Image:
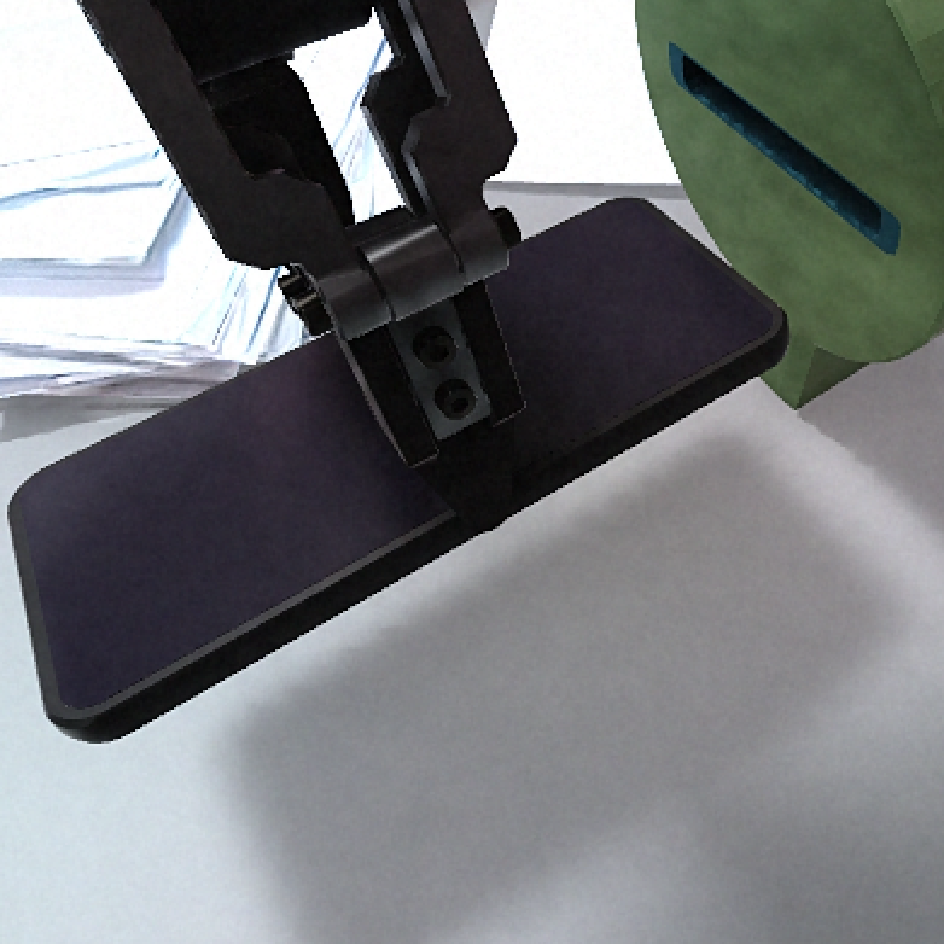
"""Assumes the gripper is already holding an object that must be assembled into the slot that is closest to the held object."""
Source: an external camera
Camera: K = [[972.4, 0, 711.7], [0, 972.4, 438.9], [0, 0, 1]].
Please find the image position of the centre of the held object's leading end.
[714, 261]
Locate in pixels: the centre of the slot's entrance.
[773, 142]
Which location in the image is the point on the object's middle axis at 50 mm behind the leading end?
[523, 359]
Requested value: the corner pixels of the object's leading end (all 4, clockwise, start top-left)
[643, 191], [794, 313], [796, 341], [648, 218]
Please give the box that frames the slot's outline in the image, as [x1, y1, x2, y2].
[681, 52, 882, 244]
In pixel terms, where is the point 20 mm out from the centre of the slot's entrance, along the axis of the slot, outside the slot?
[701, 179]
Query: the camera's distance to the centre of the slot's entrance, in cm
22.8 cm
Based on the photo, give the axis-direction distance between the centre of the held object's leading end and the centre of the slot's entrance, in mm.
21 mm
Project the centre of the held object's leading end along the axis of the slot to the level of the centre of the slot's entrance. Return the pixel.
[786, 221]
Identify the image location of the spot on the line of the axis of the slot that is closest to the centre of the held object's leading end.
[696, 181]
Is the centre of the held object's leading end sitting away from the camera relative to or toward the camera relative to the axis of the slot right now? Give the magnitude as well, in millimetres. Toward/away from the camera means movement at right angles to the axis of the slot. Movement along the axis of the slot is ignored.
Away, 11 mm
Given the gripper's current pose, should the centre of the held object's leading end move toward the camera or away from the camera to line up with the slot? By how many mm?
Toward, 11 mm
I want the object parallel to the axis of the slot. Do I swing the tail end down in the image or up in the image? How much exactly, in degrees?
Down, 1°
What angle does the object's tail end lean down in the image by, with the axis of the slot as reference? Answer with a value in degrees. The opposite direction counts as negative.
-1
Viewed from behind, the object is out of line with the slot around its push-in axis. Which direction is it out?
Counterclockwise
